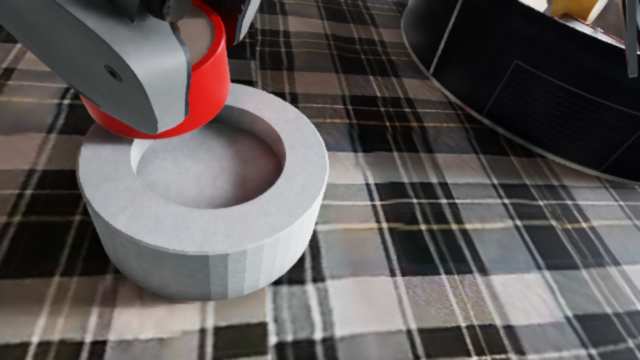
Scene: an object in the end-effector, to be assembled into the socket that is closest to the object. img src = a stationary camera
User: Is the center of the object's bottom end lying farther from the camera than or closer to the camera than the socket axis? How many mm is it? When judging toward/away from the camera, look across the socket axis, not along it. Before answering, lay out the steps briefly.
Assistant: Leading end at x=161, y=89, socket at x=212, y=149
Gap along the axis ≈ 4.4 mm
Pushed straight in, it lands at x=162, y=99
Its miss has a component of 52.6 px farther from the camera
Scale that way ≈ 1.78 px/mm
Offset = 52.6 / 1.78 = 29.6 mm
Answer: 29.6 mm farther
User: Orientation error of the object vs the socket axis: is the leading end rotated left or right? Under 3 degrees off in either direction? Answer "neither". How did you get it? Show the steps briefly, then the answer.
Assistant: Leading end at x=161, y=89
10 mm back along its center line: x=154, y=68
If it were straight, that would be at x=158, y=66
The difference has a component of 3.7 px left
At about 2.98 px/mm, that's 3.7 / 2.98 = 1.2 mm
Its top leans asin(1.2 / 10) = 7° that way, so its leading end points right
Answer: Right
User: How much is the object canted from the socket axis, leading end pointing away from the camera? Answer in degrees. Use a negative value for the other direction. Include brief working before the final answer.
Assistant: If it were straight, the object would be seen about 54° from end-on
It's seen about 49° from end-on
Its top leans 54 - 49 = 5° closer to the camera, so its leading end points farther from the camera
Answer: +5
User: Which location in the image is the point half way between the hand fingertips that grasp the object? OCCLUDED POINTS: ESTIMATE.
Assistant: x=162, y=74
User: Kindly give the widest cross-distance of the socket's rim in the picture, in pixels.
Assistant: 156
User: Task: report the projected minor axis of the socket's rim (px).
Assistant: 106
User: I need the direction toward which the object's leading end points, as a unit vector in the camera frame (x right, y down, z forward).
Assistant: [-0.08, 0.57, 0.82]
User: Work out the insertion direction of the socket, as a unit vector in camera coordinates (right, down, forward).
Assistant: [-0.18, 0.66, 0.73]
